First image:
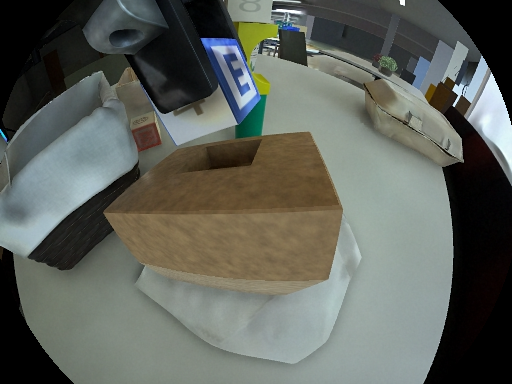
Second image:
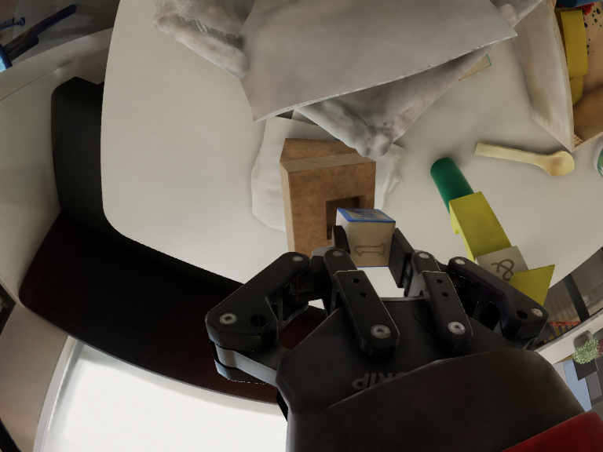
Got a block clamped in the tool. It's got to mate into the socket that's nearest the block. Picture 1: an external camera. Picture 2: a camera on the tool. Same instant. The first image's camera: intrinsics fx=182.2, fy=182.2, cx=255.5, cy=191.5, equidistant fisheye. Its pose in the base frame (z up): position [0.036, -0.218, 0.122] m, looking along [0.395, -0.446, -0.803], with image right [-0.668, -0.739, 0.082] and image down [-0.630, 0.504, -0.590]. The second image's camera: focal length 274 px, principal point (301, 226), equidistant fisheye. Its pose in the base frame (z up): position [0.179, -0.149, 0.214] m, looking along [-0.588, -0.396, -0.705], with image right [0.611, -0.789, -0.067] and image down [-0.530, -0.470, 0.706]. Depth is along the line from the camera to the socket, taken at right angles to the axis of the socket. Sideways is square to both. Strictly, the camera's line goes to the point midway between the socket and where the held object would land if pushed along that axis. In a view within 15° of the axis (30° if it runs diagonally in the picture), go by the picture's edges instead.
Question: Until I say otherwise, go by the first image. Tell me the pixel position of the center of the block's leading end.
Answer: (220, 119)

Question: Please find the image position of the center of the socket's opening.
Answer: (222, 153)

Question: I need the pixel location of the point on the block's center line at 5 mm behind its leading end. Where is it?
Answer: (215, 109)

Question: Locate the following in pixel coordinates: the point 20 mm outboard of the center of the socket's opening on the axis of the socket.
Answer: (211, 109)

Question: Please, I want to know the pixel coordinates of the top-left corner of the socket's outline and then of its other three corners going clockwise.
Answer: (175, 173), (205, 146), (262, 139), (250, 165)

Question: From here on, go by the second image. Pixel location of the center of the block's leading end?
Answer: (356, 229)

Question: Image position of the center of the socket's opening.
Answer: (346, 217)

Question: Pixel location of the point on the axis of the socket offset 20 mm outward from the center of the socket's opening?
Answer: (358, 230)

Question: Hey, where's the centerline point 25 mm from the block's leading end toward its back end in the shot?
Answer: (367, 242)

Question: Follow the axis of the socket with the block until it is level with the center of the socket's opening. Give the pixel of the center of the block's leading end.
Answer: (347, 220)

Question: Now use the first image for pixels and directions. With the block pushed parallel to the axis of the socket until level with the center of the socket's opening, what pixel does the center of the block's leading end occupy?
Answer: (228, 152)

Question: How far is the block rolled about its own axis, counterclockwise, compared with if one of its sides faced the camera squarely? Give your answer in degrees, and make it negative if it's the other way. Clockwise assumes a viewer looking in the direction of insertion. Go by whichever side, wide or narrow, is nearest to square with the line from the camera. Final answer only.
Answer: -31

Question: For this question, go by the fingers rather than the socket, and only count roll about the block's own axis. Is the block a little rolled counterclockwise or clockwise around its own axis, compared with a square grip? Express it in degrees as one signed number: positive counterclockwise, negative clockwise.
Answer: -1

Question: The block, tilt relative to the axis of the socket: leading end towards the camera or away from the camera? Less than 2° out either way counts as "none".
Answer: Away

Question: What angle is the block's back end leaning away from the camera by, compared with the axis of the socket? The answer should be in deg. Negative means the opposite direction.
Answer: -5

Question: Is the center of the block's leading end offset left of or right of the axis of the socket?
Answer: Right

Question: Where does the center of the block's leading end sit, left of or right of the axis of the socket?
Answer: Right

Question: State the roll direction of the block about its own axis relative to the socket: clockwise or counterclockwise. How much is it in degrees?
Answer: Clockwise, 8°

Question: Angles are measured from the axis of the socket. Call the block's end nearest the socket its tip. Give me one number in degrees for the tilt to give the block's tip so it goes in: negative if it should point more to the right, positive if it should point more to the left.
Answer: +13°

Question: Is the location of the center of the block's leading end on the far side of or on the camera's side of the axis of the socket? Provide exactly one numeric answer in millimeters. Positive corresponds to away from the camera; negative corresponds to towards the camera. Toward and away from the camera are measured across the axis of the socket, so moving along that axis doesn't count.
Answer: 0.0
